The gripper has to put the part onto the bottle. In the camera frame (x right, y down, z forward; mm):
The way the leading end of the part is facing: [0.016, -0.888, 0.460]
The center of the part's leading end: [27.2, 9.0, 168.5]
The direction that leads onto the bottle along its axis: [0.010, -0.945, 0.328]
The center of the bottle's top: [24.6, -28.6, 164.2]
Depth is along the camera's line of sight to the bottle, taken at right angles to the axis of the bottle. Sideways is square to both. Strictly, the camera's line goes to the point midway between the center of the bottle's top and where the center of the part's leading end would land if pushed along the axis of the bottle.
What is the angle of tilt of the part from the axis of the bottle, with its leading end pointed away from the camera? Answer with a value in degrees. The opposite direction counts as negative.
+8
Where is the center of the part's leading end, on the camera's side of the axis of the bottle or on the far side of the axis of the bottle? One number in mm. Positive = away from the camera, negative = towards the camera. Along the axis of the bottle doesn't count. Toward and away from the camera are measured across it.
+16.7
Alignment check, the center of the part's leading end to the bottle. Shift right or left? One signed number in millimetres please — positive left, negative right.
+0.2
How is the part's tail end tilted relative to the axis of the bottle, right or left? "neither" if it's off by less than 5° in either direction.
neither
